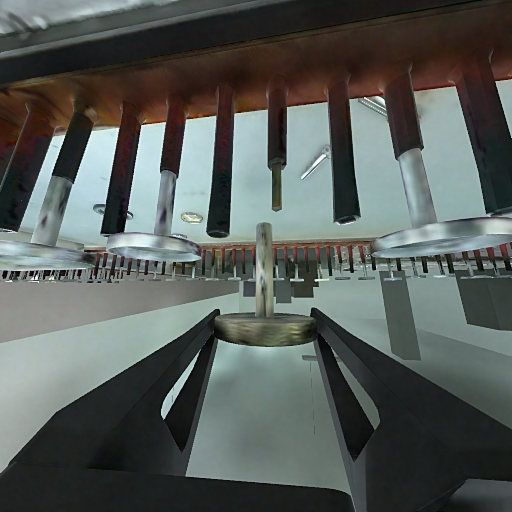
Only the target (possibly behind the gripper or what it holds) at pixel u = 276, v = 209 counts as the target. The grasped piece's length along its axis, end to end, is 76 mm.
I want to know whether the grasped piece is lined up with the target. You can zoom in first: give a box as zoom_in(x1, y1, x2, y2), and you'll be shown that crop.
zoom_in(210, 170, 310, 270)
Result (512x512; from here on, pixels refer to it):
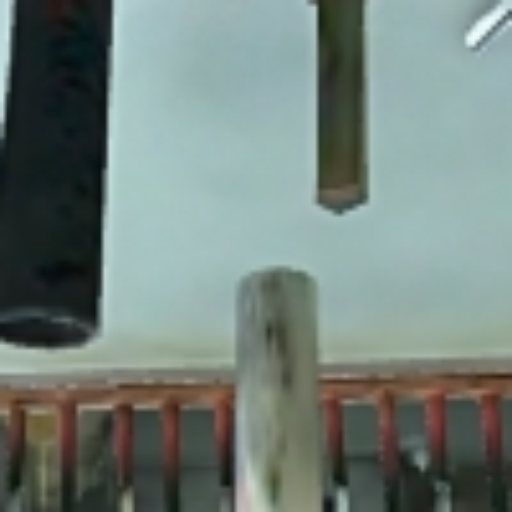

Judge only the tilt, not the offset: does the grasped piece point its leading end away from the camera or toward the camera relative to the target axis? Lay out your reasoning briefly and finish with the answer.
If it were straight, the grasped piece would be seen about 68° from end-on
It's seen about 63° from end-on
Its rear end leans 68 - 63 = 5° toward the camera, so its leading end points away from the camera
=> Away

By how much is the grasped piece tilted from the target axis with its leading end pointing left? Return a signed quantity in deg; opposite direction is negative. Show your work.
Leading end at (277, 287)
30 mm back along its center line: (278, 477)
If it were straight, that would be at (280, 480)
The difference has a component of 1.3 px left
At about 6.88 px/mm, that's 1.3 / 6.88 = 0.2 mm
Its rear end leans asin(0.2 / 30) = 0° that way
=> 0

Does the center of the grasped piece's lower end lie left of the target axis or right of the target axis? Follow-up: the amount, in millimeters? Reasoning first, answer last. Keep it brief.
Leading end at (277, 287), target at (342, 201)
Gap along the axis ≈ 12.9 mm
Pushed straight on, it lands at (276, 209)
Its miss has a component of 65.9 px left
Scale that way ≈ 6.46 px/mm
Offset = 65.9 / 6.46 = 10.2 mm
=> Left, 10.2 mm
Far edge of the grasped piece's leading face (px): (279, 304)
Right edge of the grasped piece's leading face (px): (318, 285)
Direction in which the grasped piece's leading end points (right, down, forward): [0.01, -0.96, 0.27]
